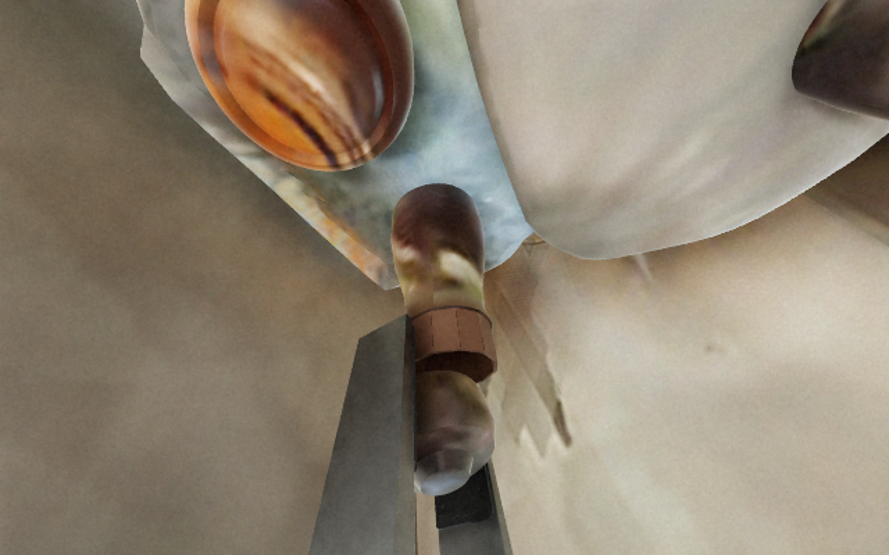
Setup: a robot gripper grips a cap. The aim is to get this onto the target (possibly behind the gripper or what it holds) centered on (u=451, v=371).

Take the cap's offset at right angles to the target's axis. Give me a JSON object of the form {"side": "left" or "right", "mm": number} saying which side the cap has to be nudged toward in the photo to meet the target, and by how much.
{"side": "right", "mm": 10}
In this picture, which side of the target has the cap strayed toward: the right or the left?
It has strayed toward the left.
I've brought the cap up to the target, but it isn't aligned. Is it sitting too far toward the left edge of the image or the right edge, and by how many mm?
The left edge, 10 mm
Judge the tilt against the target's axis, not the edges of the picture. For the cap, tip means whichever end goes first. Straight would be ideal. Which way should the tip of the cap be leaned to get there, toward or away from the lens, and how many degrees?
Toward the lens, 16°
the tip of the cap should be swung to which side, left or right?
right
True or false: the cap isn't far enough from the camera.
False
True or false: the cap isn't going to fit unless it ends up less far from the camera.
True
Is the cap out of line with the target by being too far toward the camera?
No
